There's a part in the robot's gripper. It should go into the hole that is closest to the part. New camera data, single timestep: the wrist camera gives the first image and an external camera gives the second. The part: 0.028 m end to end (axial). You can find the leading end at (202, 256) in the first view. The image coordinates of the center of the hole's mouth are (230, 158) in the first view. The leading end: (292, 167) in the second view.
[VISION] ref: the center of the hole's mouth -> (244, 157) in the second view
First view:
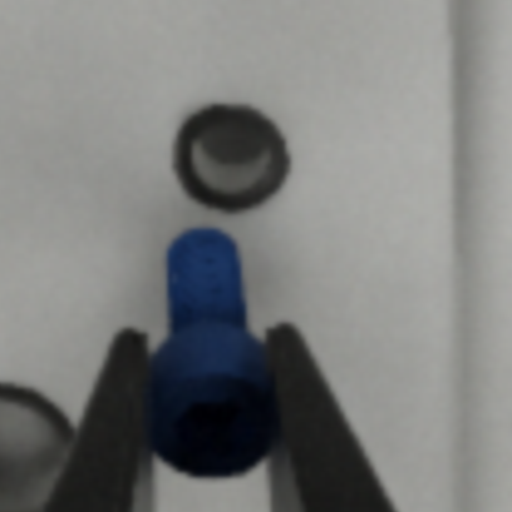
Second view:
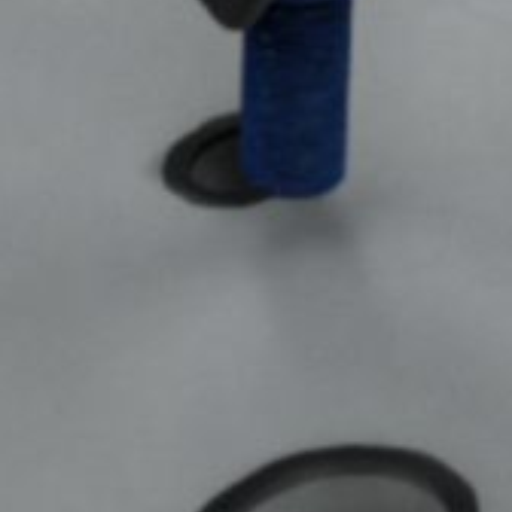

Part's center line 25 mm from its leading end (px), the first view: (207, 401)
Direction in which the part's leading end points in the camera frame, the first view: [-0.01, -0.52, 0.85]
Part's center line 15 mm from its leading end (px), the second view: (290, 11)
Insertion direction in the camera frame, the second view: [0.19, 0.80, 0.56]
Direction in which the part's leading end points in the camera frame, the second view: [0.03, 0.79, 0.62]
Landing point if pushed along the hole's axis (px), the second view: (304, 217)
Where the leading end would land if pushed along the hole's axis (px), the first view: (205, 239)

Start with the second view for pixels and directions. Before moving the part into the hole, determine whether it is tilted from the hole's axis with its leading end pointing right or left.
Left

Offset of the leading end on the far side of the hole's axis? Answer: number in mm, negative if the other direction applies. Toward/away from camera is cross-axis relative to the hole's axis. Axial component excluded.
-9.5

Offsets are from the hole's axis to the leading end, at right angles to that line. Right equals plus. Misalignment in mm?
3.4 mm

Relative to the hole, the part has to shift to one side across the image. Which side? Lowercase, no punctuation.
left

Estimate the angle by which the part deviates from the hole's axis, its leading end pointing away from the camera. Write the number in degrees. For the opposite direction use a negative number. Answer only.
+4

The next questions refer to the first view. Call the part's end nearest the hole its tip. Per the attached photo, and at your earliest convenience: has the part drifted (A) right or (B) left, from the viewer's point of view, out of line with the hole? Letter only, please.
B
